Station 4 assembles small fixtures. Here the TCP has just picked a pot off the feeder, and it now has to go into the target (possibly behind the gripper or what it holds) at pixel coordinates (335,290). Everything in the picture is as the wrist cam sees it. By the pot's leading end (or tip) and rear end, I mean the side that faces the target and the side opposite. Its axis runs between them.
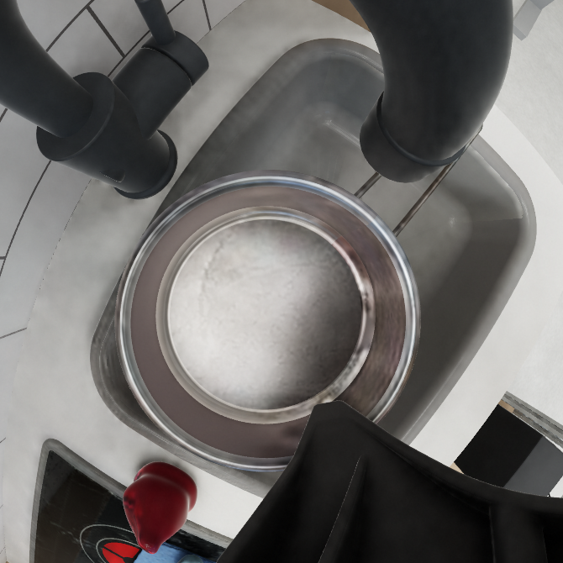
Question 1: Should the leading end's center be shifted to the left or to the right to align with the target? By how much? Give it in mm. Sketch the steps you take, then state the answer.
Leading end at [267, 319], target at [335, 290]
Gap along the axis ≈ 19.5 mm
Pushed straight in, it lands at [267, 310]
Its miss has a component of 67.8 px to the left
Scale that way ≈ 2.19 px/mm
Offset = 67.8 / 2.19 = 31.0 mm
=> Right, 31.0 mm
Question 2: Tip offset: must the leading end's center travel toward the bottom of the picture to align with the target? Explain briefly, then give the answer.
Leading end at [267, 319], target at [335, 290]
Gap along the axis ≈ 19.5 mm
Pushed straight in, it lands at [267, 310]
Its miss has a component of 19.5 px toward the bottom of the picture
Scale that way ≈ 2.18 px/mm
Offset = 19.5 / 2.18 = 8.9 mm
=> No
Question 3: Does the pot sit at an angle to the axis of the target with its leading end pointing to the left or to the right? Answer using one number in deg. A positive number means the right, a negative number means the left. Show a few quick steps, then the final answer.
Leading end at [267, 319]
30 mm back along its center line: [273, 336]
If it were straight, that would be at [266, 338]
The difference has a component of 7.3 px to the right
At about 3.33 px/mm, that's 7.3 / 3.33 = 2.2 mm
Its rear end leans asin(2.2 / 30) = 4° that way, so its leading end points to the left
=> -4
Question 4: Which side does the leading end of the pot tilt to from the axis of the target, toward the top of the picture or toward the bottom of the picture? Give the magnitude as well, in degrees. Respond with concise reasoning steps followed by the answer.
Leading end at [267, 319]
30 mm back along its center line: [273, 336]
If it were straight, that would be at [266, 338]
The difference has a component of 1.4 px toward the top of the picture
At about 3.23 px/mm, that's 1.4 / 3.23 = 0.4 mm
Its rear end leans asin(0.4 / 30) = 1° that way, so its leading end points toward the bottom of the picture
=> Down, 1°
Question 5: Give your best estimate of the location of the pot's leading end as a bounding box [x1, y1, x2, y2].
[162, 211, 368, 415]
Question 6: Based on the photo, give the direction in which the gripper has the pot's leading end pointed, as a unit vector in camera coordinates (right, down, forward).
[-0.19, -0.16, 0.97]
